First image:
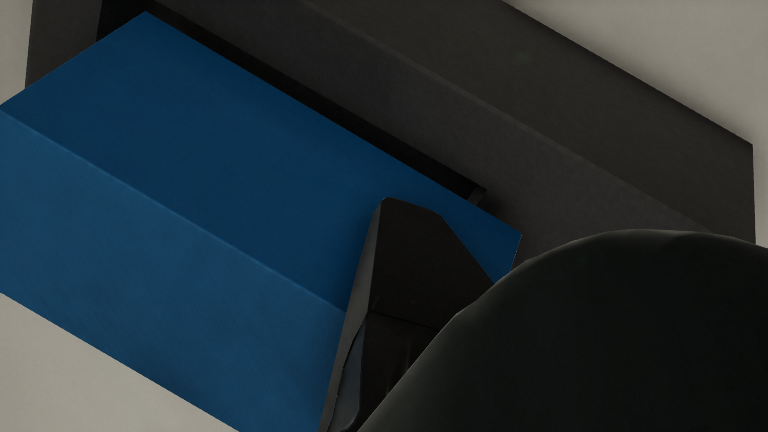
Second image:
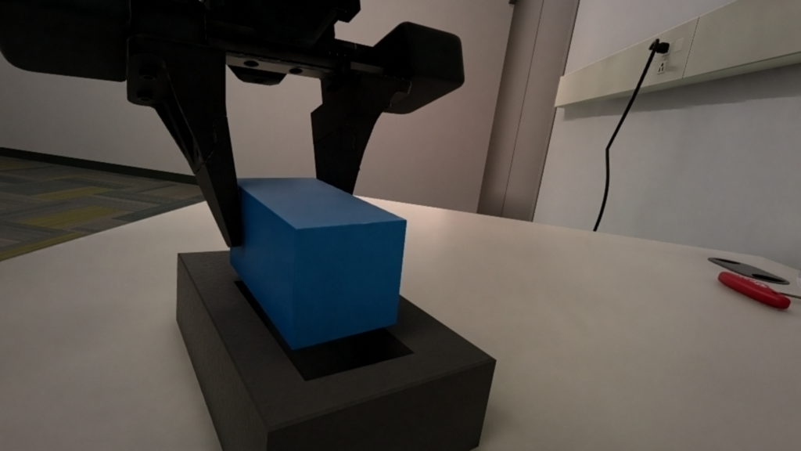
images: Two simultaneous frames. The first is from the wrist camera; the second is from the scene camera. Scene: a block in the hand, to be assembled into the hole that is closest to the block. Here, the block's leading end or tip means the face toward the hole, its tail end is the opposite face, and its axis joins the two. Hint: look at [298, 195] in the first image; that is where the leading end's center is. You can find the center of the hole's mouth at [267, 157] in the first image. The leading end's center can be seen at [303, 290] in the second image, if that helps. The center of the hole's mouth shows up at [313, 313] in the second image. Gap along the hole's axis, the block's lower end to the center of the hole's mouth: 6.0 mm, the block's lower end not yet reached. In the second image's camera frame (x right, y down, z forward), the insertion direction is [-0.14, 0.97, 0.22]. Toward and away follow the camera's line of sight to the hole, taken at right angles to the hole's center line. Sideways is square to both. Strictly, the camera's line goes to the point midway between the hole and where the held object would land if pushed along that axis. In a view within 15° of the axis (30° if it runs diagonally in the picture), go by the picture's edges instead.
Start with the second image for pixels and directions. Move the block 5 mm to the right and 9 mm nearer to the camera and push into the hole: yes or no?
No. Tilt the block's tail end 3° to the right and 2° further from the camera, pivoting on its leading end. Then make that move, and push it straight in.
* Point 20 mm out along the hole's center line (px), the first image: [221, 215]
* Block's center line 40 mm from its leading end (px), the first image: [199, 328]
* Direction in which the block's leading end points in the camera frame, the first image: [0.31, -0.55, 0.77]
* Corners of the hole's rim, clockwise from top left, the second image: [233, 281], [318, 273], [415, 353], [305, 381]
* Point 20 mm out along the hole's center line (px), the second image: [318, 266]
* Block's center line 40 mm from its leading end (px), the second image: [307, 196]
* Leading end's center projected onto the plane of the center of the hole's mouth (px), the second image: [302, 303]
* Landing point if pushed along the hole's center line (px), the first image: [310, 178]
